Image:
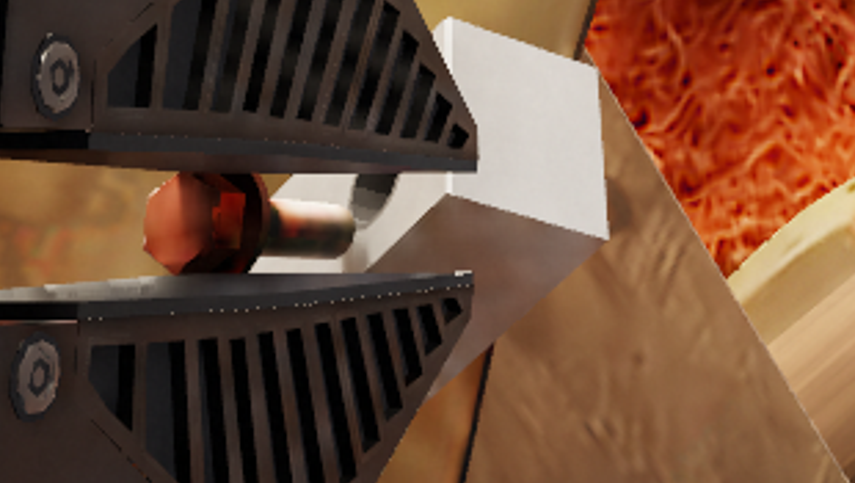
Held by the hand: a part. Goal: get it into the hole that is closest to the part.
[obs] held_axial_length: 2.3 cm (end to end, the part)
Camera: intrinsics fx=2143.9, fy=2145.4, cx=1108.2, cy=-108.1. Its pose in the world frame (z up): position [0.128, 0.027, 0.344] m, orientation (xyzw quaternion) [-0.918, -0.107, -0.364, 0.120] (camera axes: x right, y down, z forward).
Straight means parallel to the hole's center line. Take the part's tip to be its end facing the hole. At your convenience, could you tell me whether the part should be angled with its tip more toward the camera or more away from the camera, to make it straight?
Toward
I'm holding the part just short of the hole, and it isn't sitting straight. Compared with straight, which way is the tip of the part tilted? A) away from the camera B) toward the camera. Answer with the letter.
A
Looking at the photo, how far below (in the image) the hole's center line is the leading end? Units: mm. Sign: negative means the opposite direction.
6.2
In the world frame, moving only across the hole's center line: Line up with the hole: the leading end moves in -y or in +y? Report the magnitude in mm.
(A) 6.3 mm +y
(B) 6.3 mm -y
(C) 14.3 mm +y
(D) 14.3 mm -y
A
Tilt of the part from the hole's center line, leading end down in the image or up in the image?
Up
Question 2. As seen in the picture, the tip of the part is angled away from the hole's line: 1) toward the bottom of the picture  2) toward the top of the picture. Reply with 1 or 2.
2
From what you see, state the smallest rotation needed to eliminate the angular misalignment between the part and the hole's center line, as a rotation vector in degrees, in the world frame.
[-2, -26, -13]
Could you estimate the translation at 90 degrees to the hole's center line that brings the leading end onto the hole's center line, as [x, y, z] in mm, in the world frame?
[0.4, 6.3, -0.2]
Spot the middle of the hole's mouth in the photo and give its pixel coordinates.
(376, 179)
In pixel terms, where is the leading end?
(336, 232)
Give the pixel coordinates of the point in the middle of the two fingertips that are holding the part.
(330, 222)
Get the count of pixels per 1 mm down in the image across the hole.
9.9
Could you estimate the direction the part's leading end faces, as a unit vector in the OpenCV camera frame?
[0.35, 0.17, 0.92]
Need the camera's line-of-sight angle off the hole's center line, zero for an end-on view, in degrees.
66
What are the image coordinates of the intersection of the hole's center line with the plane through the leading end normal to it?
(352, 172)
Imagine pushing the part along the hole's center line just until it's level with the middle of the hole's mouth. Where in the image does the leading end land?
(360, 239)
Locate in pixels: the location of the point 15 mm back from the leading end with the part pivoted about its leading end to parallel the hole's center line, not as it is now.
(194, 194)
